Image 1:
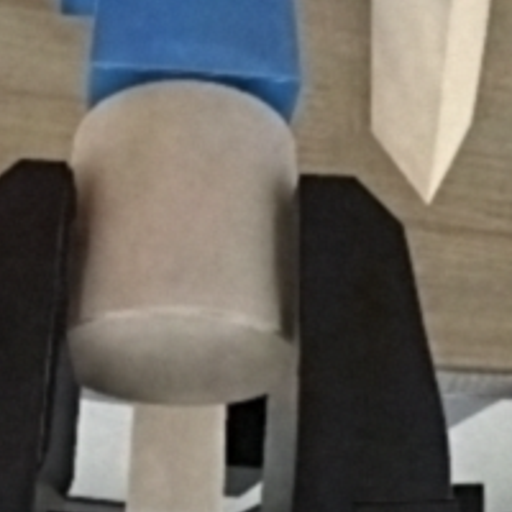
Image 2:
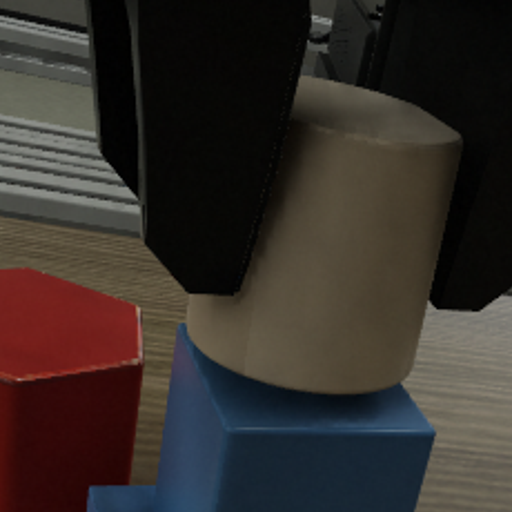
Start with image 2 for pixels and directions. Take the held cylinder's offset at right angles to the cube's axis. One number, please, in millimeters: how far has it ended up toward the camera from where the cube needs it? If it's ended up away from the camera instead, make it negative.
-1.7 mm
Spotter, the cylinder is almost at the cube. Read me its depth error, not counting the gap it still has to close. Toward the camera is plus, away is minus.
-1.7 mm
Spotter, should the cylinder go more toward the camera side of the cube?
Yes
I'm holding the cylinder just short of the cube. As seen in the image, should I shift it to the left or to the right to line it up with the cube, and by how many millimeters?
To the right, 1.0 mm
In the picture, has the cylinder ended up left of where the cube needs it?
Yes
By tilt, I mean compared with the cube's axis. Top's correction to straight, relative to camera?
2° toward the camera.
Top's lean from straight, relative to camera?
2° away from the camera.
